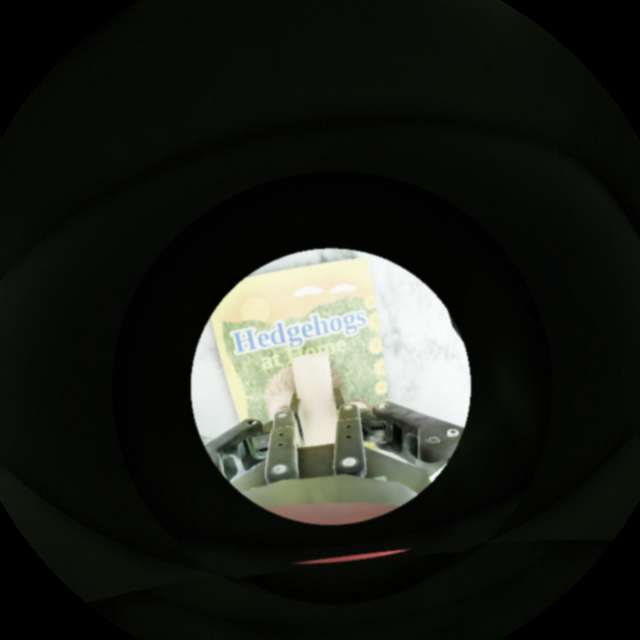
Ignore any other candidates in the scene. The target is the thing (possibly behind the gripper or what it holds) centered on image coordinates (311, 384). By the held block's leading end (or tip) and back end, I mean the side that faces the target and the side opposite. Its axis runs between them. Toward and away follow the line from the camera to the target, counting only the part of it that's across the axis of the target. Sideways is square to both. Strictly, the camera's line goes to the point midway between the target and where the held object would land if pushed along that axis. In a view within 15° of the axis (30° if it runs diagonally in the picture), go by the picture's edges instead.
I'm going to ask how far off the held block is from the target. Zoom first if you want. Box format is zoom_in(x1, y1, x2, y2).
zoom_in(100, 140, 490, 530)
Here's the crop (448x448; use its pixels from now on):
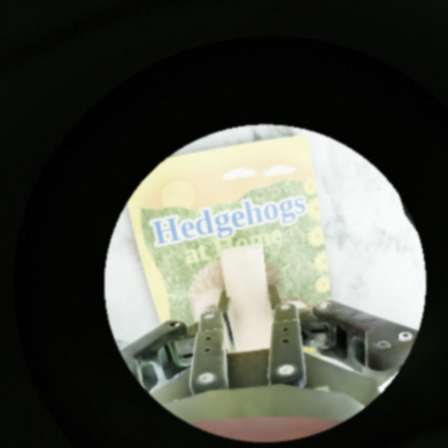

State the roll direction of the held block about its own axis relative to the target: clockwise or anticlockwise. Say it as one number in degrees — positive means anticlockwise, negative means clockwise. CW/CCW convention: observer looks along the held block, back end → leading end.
-3.6

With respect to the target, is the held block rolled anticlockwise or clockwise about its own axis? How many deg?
3.6 degrees clockwise

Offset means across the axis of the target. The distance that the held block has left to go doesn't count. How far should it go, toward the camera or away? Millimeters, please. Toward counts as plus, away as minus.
+8.0 mm

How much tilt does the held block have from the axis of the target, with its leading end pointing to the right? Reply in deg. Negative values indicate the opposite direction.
10.7

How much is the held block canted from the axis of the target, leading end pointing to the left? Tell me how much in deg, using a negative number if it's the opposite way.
-10.7

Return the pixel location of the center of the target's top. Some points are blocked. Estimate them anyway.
(243, 280)

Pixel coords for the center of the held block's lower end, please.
(249, 299)

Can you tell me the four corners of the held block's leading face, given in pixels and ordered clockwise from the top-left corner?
(222, 247), (261, 242), (274, 344), (239, 348)

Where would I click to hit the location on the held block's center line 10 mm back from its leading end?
(249, 306)

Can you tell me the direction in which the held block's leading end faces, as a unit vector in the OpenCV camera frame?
[-0.01, -0.09, 1.00]

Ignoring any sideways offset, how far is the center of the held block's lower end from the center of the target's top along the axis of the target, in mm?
15.1 mm

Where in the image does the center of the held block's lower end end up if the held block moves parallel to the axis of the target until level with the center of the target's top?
(245, 291)
